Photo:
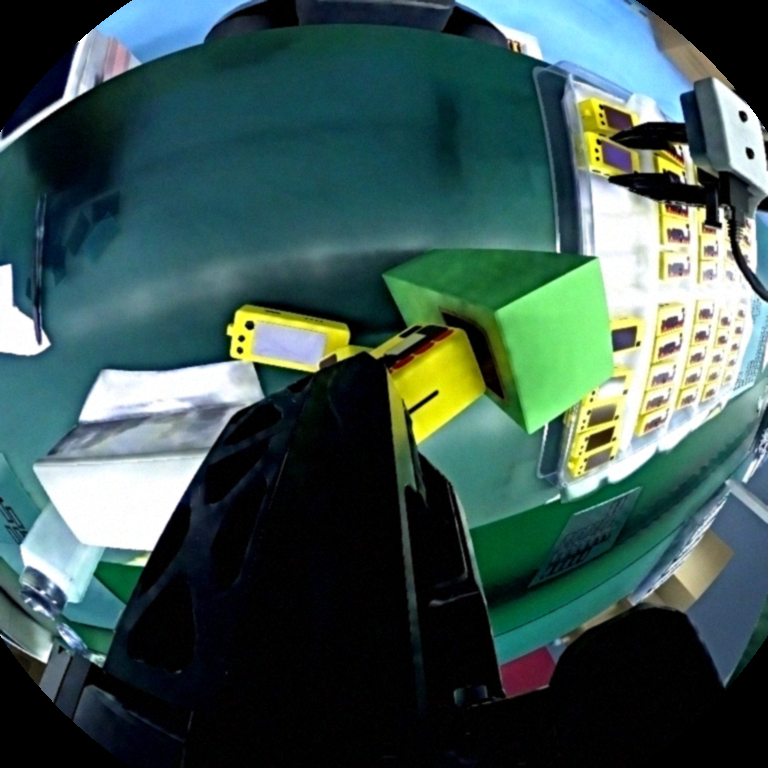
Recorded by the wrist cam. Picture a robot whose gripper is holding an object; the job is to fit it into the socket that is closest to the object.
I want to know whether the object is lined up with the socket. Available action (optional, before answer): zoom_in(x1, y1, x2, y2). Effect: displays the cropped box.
zoom_in(350, 250, 540, 440)
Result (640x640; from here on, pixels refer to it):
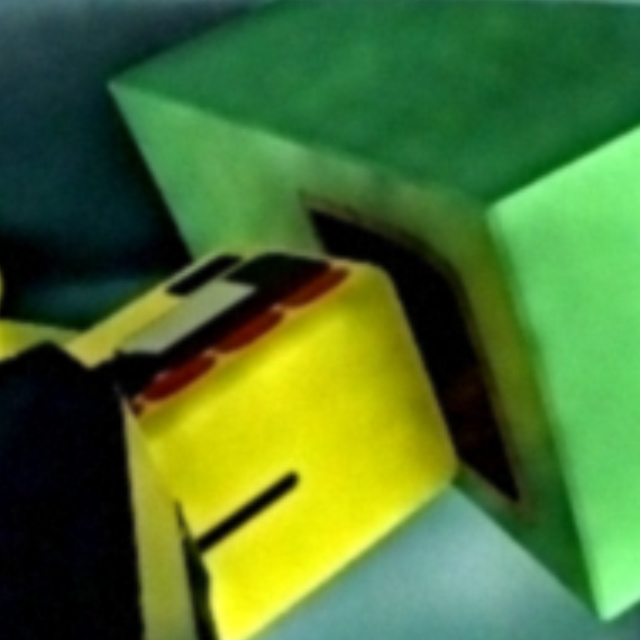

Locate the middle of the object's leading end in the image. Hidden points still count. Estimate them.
[345, 345]

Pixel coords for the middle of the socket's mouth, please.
[409, 344]

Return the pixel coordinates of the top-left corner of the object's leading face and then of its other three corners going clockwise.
[231, 236], [394, 260], [472, 471], [309, 408]

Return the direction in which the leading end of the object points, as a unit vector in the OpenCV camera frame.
[0.81, -0.55, 0.20]

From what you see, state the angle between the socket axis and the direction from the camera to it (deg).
74 degrees

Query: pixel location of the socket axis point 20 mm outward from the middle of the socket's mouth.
[214, 451]

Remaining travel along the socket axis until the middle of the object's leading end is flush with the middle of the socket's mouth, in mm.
5.2 mm

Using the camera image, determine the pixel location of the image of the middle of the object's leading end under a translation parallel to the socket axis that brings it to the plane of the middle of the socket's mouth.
[395, 318]

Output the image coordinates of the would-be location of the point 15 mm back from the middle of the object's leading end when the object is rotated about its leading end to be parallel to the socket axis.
[197, 426]

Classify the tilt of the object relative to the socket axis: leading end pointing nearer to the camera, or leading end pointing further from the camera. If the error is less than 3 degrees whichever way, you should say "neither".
further

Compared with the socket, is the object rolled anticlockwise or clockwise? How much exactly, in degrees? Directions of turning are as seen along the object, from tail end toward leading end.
anticlockwise, 2 degrees

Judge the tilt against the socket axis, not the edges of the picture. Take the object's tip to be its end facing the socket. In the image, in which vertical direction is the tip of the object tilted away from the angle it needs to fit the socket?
Up

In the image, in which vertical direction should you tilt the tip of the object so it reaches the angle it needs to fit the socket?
Down

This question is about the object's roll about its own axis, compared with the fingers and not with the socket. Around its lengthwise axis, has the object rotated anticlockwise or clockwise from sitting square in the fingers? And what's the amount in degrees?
clockwise, 1 degree
